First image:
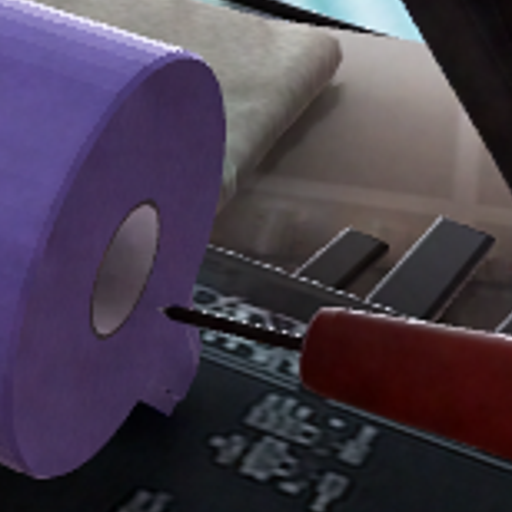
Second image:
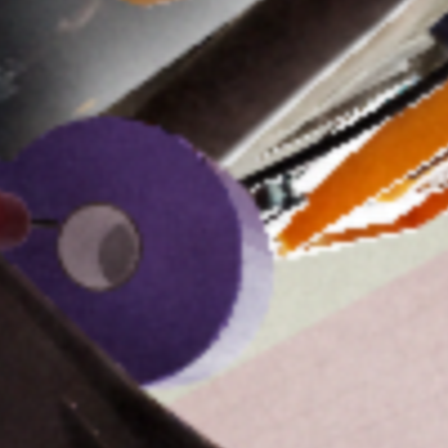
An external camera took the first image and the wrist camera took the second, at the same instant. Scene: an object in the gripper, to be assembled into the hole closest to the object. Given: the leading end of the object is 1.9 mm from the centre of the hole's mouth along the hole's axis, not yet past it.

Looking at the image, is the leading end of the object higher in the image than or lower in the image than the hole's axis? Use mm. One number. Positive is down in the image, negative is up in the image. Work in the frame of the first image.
2.1
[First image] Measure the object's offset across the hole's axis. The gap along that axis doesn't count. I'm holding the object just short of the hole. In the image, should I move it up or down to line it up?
up
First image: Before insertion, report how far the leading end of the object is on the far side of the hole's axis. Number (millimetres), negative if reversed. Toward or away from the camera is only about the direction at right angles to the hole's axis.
5.3
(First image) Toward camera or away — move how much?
5.3 mm toward the camera.
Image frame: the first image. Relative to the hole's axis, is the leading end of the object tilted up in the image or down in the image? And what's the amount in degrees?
down, 6°
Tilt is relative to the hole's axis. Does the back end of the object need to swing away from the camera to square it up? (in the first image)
No
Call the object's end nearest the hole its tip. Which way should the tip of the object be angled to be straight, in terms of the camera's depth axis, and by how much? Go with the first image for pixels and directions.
Away from the camera, 4°
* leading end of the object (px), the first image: [157, 308]
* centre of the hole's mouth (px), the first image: [125, 269]
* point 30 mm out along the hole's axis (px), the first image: [474, 399]
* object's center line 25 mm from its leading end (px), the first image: [453, 383]
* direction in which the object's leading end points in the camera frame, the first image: [-0.90, -0.22, 0.37]
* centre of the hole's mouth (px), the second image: [98, 246]
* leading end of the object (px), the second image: [58, 223]
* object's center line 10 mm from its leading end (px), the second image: [22, 221]
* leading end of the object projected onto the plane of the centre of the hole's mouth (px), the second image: [64, 225]
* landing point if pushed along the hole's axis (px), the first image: [137, 300]
